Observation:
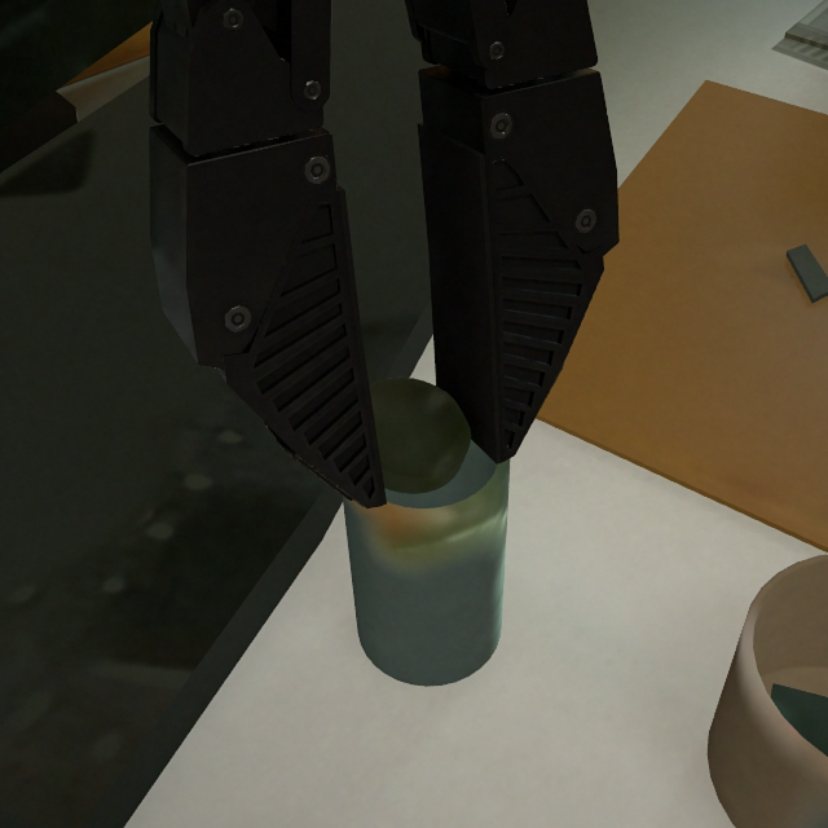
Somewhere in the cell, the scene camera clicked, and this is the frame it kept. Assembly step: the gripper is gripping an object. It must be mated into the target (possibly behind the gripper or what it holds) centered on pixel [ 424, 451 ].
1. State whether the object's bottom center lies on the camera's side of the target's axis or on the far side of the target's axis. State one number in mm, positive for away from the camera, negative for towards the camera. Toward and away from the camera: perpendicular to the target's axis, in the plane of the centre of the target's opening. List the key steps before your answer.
Bottom at x=404, y=443, target at x=424, y=451
Gap along the axis ≈ 7.2 mm
Pushed straight in, it lands at x=405, y=466
Its miss has a component of 13.7 px towards the camera
Scale that way ≈ 3.31 px/mm
Offset = 13.7 / 3.31 = 4.1 mm
So: -4.1
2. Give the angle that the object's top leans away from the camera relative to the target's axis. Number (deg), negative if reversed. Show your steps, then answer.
Bottom at x=404, y=443
10 mm back along its center line: x=414, y=415
If it were straight, that would be at x=402, y=409
The difference has a component of 5.0 px towards the camera
At about 3.37 px/mm, that's 5.0 / 3.37 = 1.5 mm
Its top leans asin(1.5 / 10) = 9° that way, so its bottom points away from the camera
So: -9
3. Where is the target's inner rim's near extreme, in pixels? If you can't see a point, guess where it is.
x=427, y=508
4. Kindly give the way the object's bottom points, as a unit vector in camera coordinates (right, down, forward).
[-0.22, 0.60, 0.77]
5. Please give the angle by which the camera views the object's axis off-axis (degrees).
38
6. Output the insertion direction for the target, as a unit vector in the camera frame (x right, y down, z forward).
[0.03, 0.72, 0.69]
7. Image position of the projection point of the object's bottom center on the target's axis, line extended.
x=423, y=428
